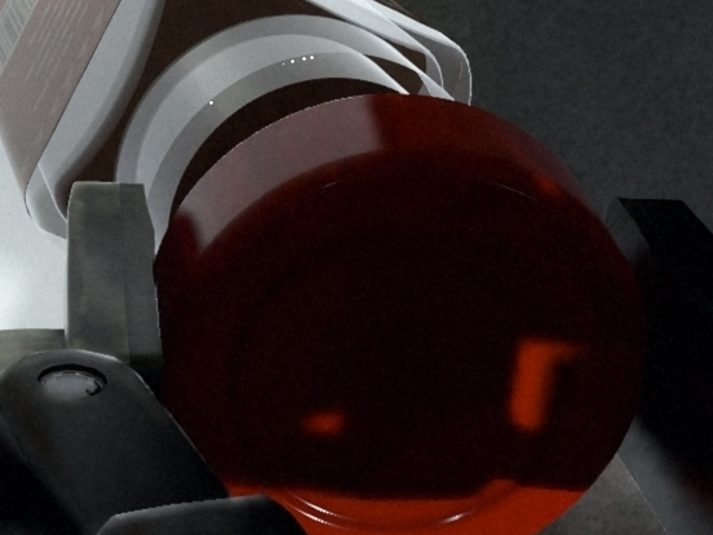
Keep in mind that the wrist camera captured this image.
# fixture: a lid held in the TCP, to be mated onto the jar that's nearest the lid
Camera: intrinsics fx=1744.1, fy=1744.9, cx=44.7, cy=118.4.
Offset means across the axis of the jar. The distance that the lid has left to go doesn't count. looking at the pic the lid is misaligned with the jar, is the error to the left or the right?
to the right
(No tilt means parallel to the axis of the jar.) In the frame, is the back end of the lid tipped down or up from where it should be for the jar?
down
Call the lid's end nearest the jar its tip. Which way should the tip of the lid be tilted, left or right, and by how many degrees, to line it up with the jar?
Left, 8 degrees
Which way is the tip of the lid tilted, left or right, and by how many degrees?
Right, 8 degrees
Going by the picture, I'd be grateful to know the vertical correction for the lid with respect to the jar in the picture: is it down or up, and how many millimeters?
Up, 1.7 mm
